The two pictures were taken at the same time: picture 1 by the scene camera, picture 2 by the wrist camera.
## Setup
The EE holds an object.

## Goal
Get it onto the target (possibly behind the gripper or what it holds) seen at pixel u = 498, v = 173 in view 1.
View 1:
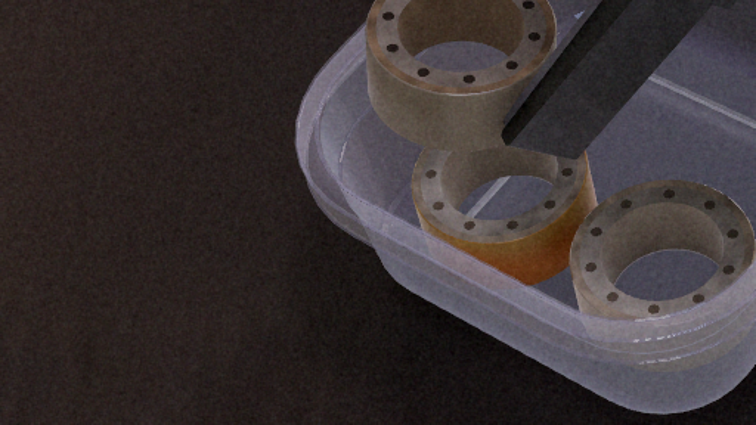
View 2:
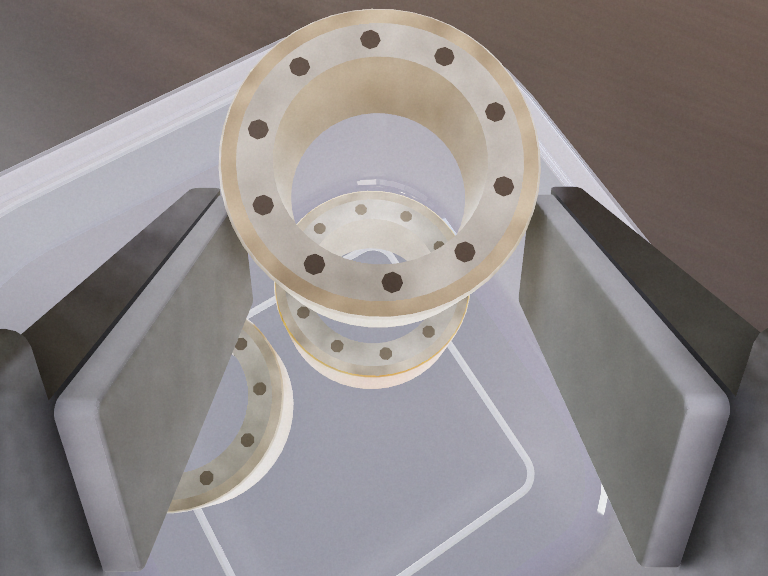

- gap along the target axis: 32.3 mm
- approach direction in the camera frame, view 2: [-0.04, 0.30, 0.95]
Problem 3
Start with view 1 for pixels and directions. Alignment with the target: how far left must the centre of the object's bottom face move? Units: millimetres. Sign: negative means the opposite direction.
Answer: -3.0
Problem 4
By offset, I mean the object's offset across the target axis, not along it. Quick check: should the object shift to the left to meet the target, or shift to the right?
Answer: It should shift to the right.
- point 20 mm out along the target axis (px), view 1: x=483, y=116
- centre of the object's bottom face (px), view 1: x=461, y=84
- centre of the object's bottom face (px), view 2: x=378, y=196
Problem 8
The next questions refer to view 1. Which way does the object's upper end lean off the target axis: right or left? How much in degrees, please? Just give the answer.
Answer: right, 10 degrees
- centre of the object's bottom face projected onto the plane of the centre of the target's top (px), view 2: x=373, y=265
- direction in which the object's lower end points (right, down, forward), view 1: [0.03, 0.66, 0.75]
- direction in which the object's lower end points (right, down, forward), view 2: [-0.03, 0.12, 0.99]
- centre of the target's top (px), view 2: x=372, y=278
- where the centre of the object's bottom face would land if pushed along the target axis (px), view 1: x=486, y=177
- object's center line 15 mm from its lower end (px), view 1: x=461, y=35
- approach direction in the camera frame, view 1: [0.20, 0.62, 0.76]
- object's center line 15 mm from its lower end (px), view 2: x=380, y=165
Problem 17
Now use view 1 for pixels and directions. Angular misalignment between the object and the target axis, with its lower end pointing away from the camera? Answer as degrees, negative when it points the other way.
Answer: -1
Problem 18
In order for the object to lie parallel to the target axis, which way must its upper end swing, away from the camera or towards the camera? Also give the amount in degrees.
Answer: towards, 1 degree
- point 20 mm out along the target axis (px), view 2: x=375, y=243
